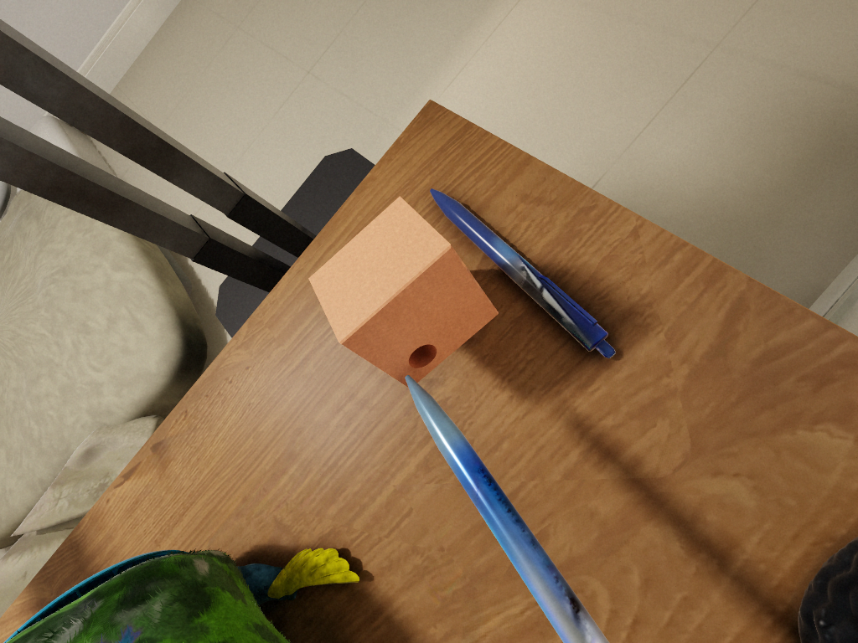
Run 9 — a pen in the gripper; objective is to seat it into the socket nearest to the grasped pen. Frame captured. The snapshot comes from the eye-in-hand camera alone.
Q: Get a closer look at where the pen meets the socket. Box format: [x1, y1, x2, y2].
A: [330, 320, 460, 450]
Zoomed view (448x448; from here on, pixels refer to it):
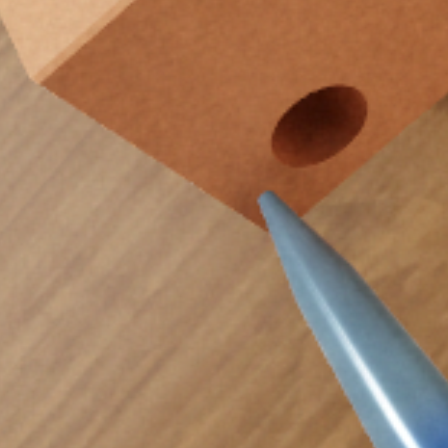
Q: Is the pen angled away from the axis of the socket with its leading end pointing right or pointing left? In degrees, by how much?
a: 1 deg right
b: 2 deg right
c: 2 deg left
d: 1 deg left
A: c
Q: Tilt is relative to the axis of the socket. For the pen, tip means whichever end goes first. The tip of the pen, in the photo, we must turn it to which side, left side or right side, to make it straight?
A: right
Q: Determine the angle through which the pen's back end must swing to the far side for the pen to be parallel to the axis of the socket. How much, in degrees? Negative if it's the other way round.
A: -8
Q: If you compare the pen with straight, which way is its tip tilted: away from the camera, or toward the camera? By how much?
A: Toward the camera, 8 degrees
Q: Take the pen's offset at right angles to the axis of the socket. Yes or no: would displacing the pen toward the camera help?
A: Yes
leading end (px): (265, 196)
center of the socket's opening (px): (320, 126)
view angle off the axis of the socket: 53 deg
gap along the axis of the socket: 3 mm
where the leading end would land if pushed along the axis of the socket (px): (255, 180)
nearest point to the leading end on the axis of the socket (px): (330, 142)
